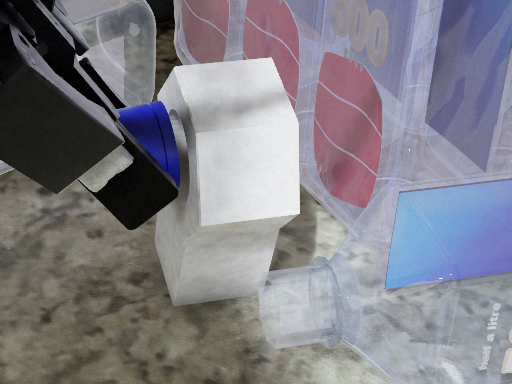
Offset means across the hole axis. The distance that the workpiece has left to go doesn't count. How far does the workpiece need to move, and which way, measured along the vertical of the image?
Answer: 4.3 mm toward the bottom
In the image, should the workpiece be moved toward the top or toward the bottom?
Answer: Bottom
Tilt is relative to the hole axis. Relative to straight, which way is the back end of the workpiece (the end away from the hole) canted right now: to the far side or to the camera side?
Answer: Far side
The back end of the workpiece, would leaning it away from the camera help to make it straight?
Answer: No
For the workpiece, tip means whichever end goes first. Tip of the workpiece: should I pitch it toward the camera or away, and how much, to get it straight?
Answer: Away, 2°
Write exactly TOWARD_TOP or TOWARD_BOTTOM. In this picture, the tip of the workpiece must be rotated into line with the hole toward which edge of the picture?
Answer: TOWARD_BOTTOM
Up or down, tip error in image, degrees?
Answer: Up 5°
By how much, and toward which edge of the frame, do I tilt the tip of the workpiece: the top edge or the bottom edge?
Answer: 5° toward the bottom edge
